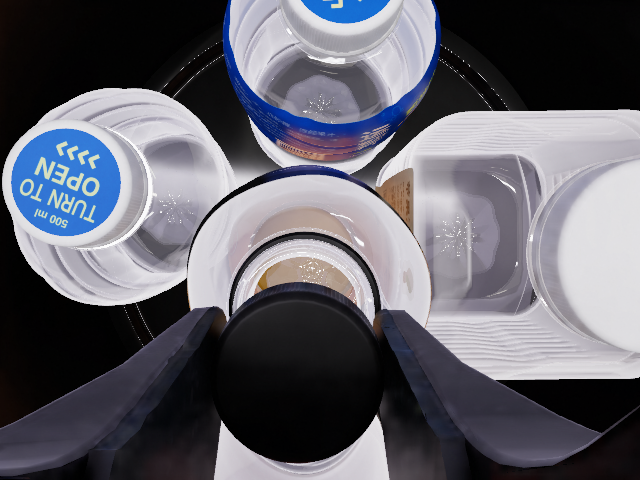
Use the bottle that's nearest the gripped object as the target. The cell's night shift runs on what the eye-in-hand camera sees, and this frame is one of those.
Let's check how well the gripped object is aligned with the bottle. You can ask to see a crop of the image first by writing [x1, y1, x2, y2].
[150, 110, 520, 480]
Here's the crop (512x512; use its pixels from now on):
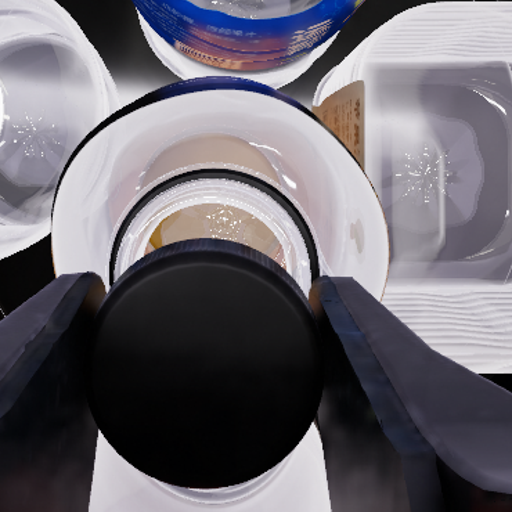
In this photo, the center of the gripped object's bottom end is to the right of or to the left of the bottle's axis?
Left
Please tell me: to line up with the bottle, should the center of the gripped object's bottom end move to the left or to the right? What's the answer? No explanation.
Right
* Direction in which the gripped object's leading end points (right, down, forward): [0.00, -0.07, 1.00]
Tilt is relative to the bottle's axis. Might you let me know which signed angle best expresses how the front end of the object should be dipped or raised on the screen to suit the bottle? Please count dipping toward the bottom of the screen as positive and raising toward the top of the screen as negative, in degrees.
+3°
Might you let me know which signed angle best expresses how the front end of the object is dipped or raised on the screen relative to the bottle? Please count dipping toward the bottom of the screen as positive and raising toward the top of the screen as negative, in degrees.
-3°
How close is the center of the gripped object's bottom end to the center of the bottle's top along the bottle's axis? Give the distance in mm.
Hard to tell from nearly end-on: about 0 to 8 mm. A look from the side would settle it.
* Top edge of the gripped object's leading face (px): (205, 237)
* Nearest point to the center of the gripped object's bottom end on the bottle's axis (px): (210, 286)
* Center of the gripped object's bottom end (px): (205, 351)
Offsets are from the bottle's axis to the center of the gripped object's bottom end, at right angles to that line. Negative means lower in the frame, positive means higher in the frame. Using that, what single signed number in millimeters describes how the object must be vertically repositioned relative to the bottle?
+8.5 mm
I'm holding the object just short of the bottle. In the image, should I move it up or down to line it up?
up
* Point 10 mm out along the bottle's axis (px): (209, 292)
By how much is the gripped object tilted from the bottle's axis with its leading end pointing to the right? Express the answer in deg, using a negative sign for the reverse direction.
0
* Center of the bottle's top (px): (211, 283)
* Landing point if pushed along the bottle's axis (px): (206, 345)
